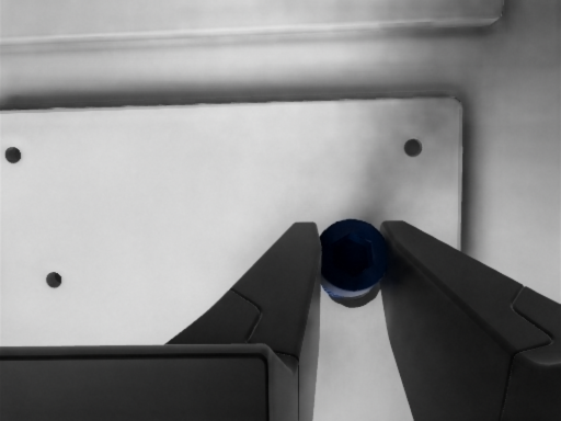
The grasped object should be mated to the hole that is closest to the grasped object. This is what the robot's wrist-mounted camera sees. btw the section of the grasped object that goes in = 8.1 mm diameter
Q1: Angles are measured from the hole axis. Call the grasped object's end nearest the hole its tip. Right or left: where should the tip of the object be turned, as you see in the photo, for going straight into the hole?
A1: right
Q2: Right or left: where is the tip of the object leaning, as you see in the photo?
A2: left
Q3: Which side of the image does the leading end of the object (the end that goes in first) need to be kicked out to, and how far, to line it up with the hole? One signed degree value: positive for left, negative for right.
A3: -5°
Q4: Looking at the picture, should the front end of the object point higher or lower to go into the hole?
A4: higher
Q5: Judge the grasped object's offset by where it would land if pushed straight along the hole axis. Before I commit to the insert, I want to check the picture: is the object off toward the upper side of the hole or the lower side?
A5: It's off toward the upper side in the picture.
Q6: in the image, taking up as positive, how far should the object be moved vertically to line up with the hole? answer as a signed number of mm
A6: -1 mm
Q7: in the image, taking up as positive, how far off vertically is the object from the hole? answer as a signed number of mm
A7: +1 mm
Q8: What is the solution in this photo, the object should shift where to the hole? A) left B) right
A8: B
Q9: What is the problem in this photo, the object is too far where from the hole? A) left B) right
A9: A
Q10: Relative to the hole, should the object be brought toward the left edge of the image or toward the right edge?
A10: It should be brought toward the right edge.
